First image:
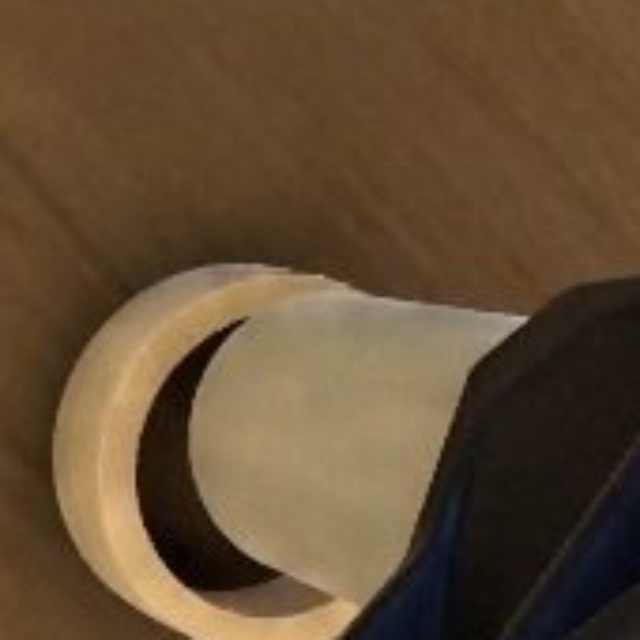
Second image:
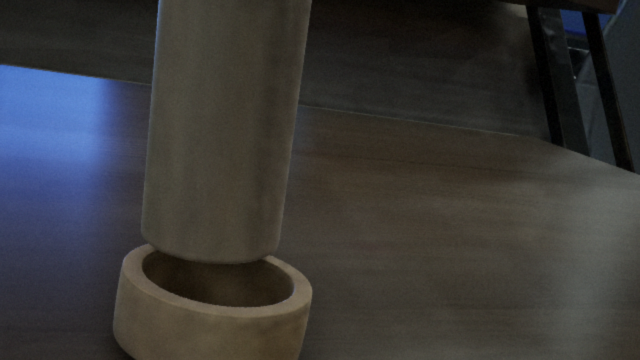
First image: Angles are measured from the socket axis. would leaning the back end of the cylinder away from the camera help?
yes

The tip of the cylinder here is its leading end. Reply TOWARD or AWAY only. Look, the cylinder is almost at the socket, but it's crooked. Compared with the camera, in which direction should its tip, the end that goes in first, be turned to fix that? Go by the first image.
TOWARD

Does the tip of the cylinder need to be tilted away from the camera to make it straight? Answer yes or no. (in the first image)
no

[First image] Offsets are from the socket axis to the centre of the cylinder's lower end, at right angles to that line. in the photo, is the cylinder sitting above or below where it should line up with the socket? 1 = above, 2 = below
1

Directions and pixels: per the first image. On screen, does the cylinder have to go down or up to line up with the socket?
Down
